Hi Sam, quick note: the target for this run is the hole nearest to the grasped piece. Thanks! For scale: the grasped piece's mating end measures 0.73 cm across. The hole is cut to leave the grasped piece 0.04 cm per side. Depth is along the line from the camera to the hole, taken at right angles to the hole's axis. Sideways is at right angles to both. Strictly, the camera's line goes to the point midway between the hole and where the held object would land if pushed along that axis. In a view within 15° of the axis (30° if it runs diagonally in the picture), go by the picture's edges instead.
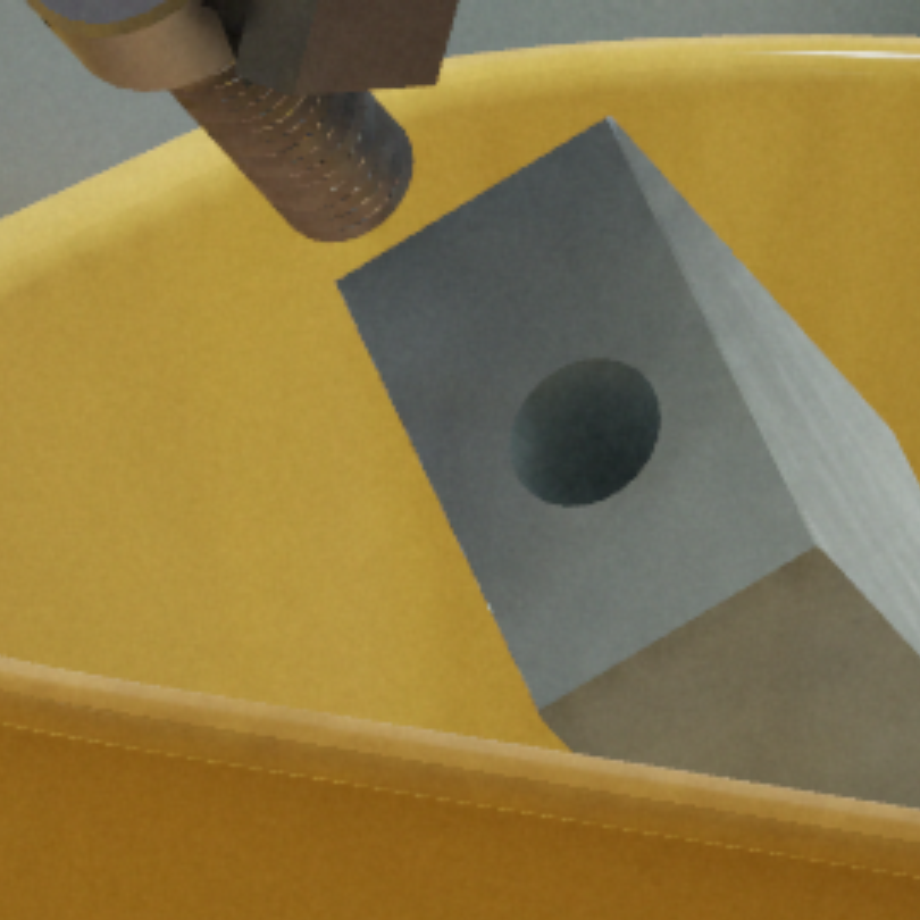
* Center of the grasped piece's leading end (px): (348, 179)
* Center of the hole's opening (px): (584, 432)
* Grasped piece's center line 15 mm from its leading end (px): (231, 47)
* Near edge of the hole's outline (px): (631, 481)
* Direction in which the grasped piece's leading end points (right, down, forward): [0.44, 0.38, 0.81]
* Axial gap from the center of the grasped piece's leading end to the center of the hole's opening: 17 mm
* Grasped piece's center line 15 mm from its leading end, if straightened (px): (226, 49)
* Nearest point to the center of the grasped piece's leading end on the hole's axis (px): (452, 290)
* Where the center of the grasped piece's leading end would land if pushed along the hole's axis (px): (482, 322)

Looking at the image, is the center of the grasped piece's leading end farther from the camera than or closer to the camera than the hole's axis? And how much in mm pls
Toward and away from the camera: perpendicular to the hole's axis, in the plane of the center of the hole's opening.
Farther, 9 mm
